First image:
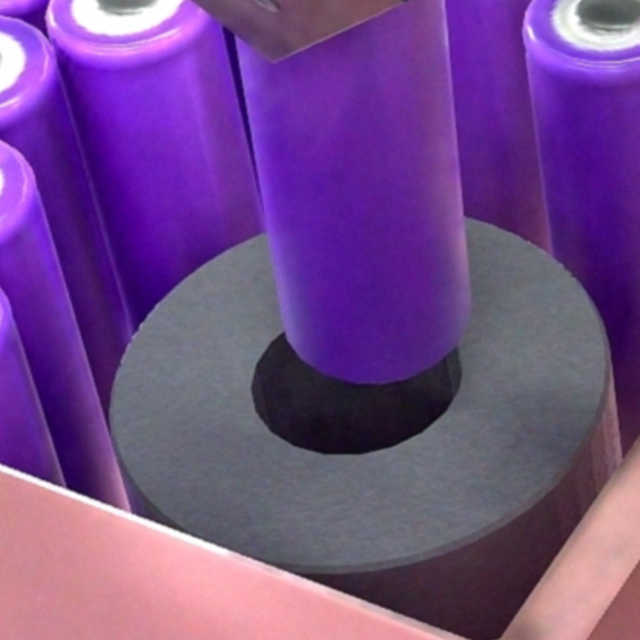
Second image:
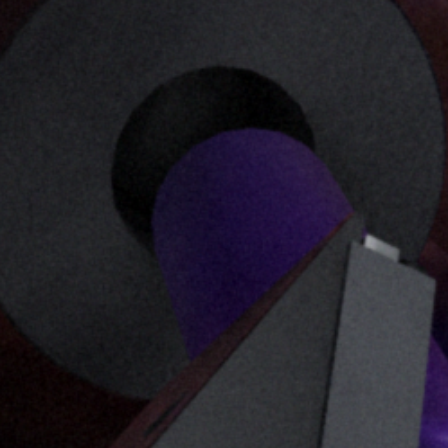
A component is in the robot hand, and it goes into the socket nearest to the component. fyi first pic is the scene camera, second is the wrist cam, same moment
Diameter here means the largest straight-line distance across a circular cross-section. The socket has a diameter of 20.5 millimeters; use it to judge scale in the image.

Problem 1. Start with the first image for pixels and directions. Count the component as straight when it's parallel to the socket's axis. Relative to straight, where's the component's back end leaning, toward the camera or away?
It's leaning toward the camera.
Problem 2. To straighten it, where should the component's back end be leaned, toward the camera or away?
It should be leaned away from the camera.
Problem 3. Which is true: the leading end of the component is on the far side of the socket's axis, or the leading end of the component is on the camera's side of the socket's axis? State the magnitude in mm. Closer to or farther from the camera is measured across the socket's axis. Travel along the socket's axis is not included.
Far side, 1.1 mm
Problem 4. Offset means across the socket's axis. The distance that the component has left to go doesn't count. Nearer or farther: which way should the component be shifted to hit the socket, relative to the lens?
Nearer
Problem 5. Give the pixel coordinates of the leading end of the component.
[377, 316]
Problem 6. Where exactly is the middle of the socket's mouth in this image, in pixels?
[356, 376]
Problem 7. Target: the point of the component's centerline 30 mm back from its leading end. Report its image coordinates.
[349, 95]
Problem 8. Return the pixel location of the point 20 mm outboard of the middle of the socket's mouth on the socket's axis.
[326, 225]
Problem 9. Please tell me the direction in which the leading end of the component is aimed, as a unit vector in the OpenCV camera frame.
[0.11, 0.63, 0.77]
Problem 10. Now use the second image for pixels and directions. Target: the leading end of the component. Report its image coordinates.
[244, 215]
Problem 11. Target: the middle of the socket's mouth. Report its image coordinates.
[215, 168]
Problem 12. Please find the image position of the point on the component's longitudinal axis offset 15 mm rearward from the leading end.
[271, 274]
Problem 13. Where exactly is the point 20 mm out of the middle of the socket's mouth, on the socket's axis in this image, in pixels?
[270, 230]
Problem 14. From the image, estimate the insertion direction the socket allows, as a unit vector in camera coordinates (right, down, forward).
[-0.32, -0.15, 0.94]
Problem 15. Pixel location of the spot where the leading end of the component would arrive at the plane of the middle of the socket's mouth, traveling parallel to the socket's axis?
[228, 196]
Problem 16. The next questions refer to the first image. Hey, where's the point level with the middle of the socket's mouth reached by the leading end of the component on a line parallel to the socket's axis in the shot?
[385, 362]
